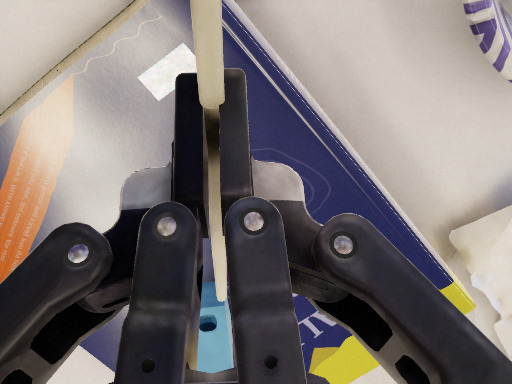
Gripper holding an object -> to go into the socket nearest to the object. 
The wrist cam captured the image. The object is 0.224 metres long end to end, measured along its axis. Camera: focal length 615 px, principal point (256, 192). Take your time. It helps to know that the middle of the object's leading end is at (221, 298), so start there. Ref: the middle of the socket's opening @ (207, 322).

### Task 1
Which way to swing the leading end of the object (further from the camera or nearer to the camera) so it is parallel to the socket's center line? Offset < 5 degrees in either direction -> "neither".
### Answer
neither

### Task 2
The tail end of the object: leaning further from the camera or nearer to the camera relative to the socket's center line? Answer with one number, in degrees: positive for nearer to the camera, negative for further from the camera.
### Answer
-1

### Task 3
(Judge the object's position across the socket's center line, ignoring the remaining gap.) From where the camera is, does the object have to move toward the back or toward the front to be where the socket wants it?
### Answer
front

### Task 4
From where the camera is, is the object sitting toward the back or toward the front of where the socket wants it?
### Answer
back
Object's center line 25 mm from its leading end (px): (220, 277)
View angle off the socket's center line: 16 degrees
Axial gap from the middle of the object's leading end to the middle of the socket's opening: 16.7 mm
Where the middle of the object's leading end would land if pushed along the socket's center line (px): (221, 309)
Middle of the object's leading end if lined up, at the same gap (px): (206, 312)
